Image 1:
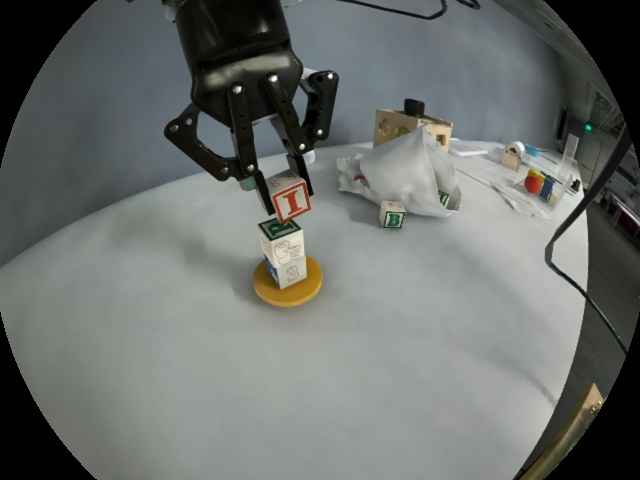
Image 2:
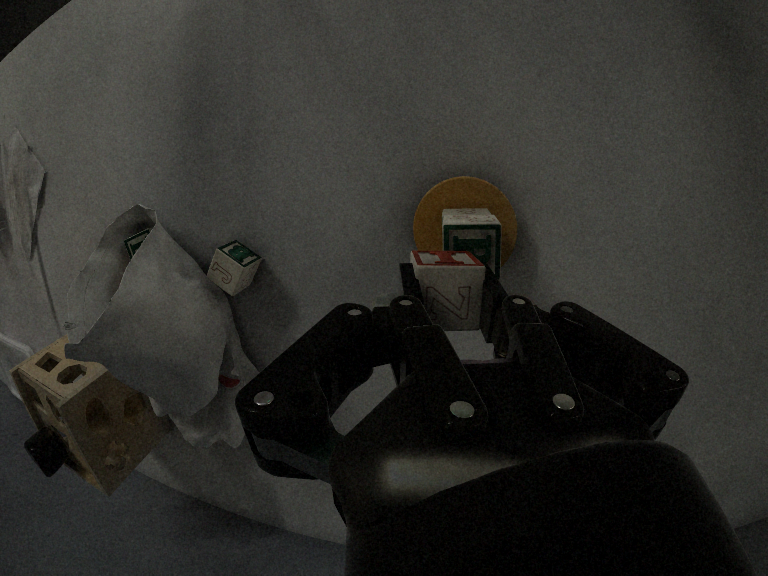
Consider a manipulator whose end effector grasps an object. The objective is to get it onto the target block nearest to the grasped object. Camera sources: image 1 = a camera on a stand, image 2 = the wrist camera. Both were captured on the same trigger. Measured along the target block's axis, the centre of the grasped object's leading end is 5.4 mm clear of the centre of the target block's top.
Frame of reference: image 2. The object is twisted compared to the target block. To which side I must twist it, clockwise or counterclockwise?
Counterclockwise

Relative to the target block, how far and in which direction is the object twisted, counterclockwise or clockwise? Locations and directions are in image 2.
It's twisted 4° clockwise.

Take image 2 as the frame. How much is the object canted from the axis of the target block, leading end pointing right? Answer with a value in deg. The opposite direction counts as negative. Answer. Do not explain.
-11

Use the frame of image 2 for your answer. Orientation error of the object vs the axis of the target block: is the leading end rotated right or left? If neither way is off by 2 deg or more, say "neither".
left

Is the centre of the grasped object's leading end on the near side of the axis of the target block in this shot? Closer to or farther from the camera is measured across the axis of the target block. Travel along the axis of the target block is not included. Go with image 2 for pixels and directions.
no

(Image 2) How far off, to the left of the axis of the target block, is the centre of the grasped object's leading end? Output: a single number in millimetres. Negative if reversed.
17.2

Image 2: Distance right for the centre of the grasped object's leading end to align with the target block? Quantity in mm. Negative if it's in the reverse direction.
17.2

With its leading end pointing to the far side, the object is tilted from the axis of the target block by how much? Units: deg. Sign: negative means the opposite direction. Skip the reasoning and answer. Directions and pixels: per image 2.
1
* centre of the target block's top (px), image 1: [279, 226]
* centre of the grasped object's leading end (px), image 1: [289, 208]
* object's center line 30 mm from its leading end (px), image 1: [281, 180]
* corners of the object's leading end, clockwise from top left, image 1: [269, 207], [297, 194], [312, 209], [281, 224]
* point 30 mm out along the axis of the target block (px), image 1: [275, 194]
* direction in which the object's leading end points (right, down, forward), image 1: [0.15, 0.69, 0.71]
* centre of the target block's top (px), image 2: [472, 252]
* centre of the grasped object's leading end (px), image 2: [439, 279]
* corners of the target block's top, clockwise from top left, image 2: [441, 223], [502, 223], [500, 280], [443, 280]
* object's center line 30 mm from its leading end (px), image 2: [449, 299]
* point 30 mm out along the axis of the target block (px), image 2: [475, 270]
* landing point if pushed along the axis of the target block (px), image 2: [439, 276]
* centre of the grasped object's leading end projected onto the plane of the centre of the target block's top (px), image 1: [290, 213]
